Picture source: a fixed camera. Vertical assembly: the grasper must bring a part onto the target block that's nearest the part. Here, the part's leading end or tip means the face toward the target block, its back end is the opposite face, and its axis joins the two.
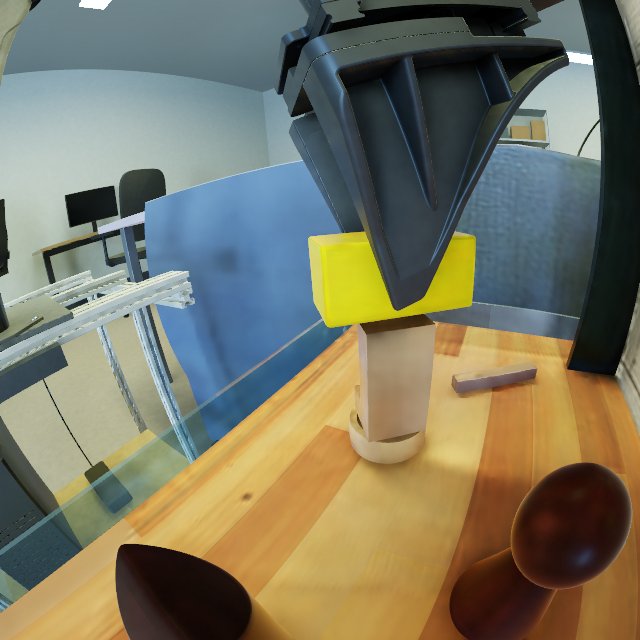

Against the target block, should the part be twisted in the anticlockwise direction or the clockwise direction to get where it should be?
clockwise
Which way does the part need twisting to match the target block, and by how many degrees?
Clockwise, 2.4°
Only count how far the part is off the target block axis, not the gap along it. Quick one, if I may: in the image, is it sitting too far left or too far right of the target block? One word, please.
left
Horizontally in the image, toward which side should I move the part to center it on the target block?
The right.
